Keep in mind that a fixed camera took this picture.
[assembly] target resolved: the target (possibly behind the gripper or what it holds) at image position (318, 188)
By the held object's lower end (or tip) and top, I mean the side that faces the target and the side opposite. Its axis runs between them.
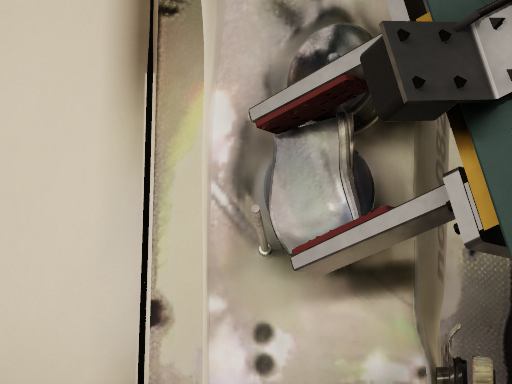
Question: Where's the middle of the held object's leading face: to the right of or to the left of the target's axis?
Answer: left
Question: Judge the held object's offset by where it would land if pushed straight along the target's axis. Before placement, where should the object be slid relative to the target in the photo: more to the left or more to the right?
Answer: It should be slid more to the right.
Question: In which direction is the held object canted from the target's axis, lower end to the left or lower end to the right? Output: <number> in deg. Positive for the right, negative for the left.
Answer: -1
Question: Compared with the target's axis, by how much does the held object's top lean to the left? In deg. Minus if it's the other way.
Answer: -1
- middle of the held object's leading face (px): [313, 186]
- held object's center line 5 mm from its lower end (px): [312, 181]
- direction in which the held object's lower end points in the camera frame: [0.06, 0.32, 0.95]
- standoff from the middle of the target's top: 4.8 mm
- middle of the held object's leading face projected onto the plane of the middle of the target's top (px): [313, 190]
